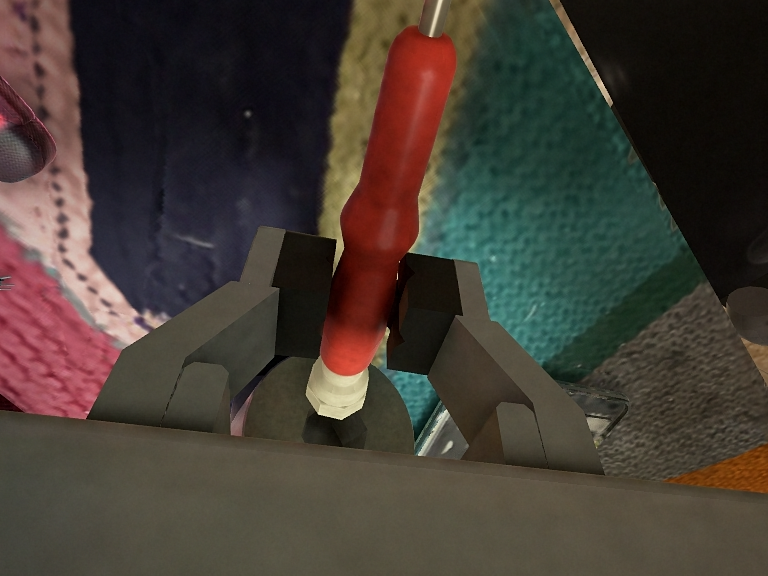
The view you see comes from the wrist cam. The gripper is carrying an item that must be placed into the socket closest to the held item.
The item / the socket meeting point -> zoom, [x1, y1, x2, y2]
[250, 256, 570, 576]
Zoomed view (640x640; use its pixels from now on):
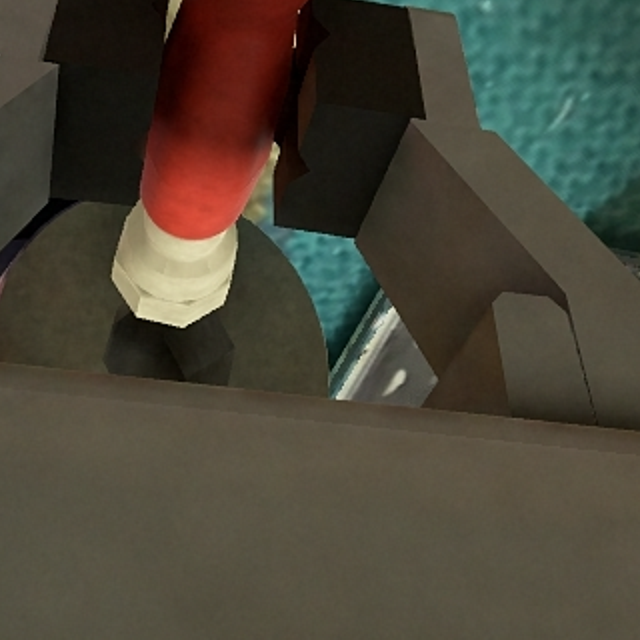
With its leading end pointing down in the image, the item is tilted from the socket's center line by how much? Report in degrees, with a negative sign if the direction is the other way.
9
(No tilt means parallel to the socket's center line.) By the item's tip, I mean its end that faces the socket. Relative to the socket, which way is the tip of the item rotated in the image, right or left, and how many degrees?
Right, 14 degrees
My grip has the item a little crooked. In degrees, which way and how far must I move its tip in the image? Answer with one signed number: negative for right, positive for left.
14°
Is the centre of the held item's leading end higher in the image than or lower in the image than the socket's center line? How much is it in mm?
Higher, 8 mm
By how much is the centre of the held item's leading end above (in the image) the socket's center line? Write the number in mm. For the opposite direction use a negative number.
8
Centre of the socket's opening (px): [171, 353]
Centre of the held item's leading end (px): [171, 273]
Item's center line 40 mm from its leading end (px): [221, 82]
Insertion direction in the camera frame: [-0.43, 0.48, 0.76]
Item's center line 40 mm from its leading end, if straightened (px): [315, 148]
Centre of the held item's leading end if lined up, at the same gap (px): [193, 338]
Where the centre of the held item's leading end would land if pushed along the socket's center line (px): [151, 290]
